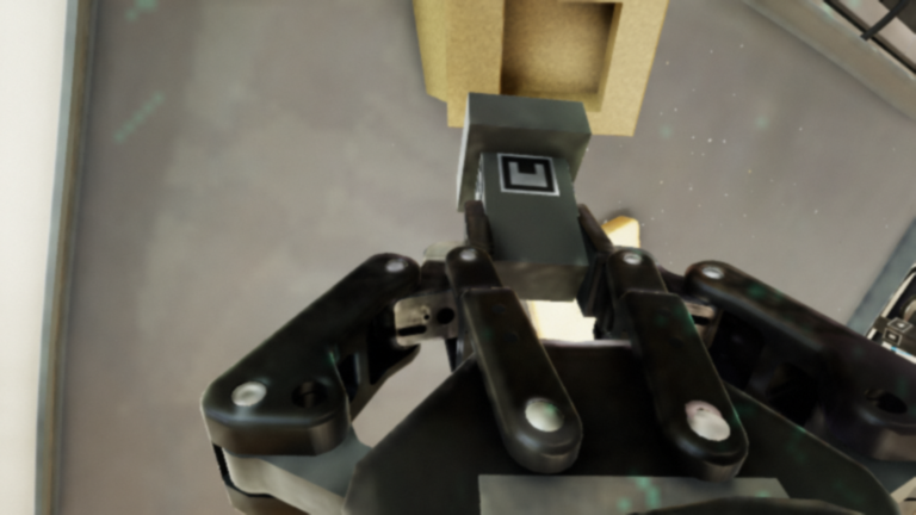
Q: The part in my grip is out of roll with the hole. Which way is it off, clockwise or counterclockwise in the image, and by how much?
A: Clockwise, by 7°.
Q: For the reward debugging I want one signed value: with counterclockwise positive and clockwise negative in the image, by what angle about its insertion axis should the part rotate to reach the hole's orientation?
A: 7°
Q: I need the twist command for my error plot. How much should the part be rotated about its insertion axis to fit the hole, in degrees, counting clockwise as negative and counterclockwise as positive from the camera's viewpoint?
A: 7°
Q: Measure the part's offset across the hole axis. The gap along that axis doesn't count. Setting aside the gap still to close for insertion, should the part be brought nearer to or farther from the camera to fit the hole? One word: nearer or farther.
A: nearer
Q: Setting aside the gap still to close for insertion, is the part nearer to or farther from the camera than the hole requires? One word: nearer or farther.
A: farther
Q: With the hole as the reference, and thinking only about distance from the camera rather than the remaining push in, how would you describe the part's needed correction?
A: Closer to the camera
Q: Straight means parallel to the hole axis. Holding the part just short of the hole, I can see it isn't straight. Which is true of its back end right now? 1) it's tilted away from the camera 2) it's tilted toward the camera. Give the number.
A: 1
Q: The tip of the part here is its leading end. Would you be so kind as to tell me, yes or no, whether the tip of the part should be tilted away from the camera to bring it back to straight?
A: Yes
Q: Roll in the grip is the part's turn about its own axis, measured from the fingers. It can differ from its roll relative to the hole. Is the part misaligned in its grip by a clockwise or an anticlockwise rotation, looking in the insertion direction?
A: Clockwise
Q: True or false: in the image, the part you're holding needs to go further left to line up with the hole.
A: False
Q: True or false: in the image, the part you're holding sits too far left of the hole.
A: True
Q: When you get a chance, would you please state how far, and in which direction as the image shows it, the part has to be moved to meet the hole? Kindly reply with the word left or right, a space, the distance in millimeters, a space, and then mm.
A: right 15 mm
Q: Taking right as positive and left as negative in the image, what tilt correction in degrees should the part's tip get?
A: 7°
